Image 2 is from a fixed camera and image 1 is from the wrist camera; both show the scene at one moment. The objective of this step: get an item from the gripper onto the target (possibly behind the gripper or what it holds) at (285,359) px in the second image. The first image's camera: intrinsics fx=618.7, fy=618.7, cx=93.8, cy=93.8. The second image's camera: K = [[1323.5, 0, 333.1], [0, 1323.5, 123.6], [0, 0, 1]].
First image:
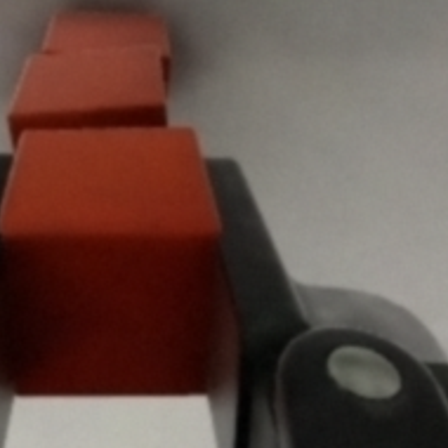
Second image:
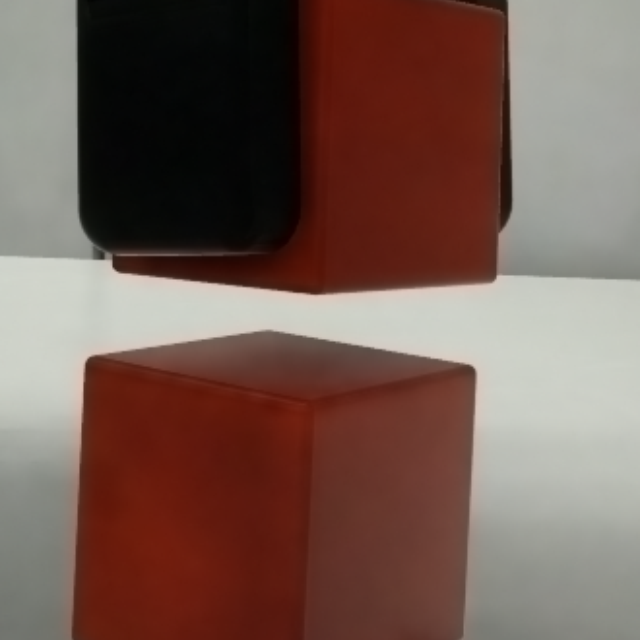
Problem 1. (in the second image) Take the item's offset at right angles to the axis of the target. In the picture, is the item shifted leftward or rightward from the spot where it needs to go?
It's shifted rightward.
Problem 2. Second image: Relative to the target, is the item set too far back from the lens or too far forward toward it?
Too far back from the lens, 2.5 mm.
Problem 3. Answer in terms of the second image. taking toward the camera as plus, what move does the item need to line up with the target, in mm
+2.5 mm
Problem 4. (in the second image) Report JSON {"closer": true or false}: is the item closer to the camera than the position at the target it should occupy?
{"closer": false}
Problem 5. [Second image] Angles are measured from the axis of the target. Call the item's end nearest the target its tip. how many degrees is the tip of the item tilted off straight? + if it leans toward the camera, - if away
+2°
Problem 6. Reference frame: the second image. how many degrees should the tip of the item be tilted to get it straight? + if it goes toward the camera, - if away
-2°
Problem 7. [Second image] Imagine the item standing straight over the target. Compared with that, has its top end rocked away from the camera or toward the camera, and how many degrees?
Away from the camera, 2 degrees.
